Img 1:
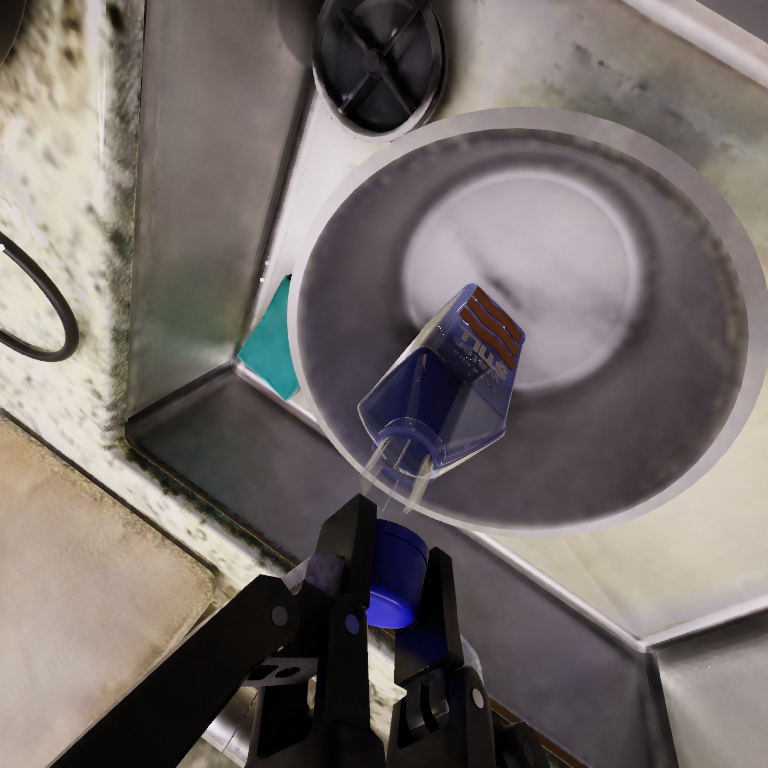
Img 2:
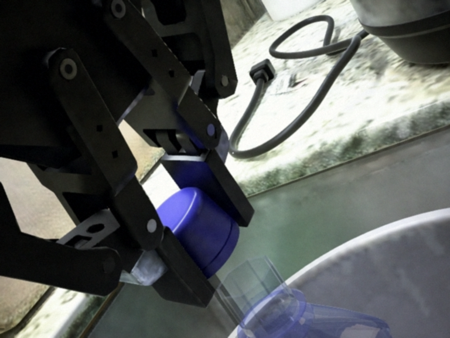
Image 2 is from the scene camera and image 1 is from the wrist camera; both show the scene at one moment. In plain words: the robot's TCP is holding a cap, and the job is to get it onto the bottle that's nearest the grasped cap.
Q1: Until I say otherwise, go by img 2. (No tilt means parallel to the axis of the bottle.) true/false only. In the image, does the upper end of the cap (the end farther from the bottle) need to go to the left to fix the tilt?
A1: false

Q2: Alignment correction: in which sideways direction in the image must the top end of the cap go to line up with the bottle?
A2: Right

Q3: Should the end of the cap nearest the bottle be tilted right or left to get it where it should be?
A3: left

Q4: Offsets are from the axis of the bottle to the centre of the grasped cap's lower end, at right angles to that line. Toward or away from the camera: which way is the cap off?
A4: Toward the camera

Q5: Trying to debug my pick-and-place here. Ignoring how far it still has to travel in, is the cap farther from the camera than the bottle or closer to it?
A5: Closer

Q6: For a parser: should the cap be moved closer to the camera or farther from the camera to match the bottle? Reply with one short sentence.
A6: It should be moved farther from the camera.

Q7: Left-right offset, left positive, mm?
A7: 6.4 mm

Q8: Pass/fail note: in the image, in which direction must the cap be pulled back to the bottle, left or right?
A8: Right

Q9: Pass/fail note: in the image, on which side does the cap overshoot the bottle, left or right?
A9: Left

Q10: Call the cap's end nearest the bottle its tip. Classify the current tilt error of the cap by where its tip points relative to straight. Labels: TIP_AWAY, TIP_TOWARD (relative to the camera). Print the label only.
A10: TIP_AWAY

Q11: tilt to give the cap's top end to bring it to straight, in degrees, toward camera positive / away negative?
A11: -5°
